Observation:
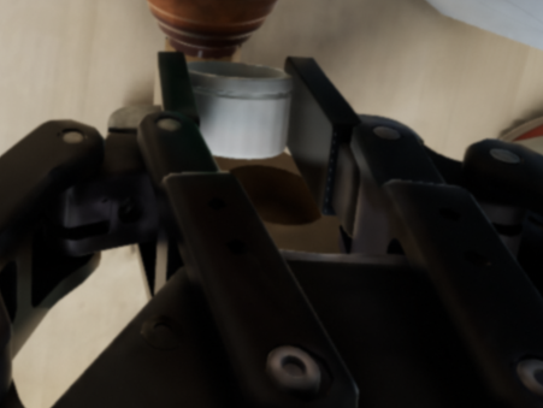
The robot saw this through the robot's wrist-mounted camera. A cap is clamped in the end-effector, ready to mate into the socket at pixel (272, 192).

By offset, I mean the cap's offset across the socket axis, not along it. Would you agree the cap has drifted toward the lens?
Yes
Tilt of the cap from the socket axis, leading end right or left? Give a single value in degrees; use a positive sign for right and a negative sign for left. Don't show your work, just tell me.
4
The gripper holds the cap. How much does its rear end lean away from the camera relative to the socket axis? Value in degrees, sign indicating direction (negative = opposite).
13
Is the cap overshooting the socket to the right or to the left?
left
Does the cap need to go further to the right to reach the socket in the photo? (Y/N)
Y
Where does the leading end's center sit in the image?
[230, 145]
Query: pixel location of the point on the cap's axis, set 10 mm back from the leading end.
[231, 106]
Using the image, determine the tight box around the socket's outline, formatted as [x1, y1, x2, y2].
[219, 164, 326, 225]
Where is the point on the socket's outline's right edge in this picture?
[327, 204]
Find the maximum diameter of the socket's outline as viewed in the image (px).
110 px
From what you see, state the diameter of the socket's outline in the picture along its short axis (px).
55 px
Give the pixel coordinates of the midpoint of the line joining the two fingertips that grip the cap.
[229, 88]
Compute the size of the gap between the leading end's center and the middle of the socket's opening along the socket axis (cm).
2.27 cm
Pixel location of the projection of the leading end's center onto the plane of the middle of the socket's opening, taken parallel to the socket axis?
[221, 222]
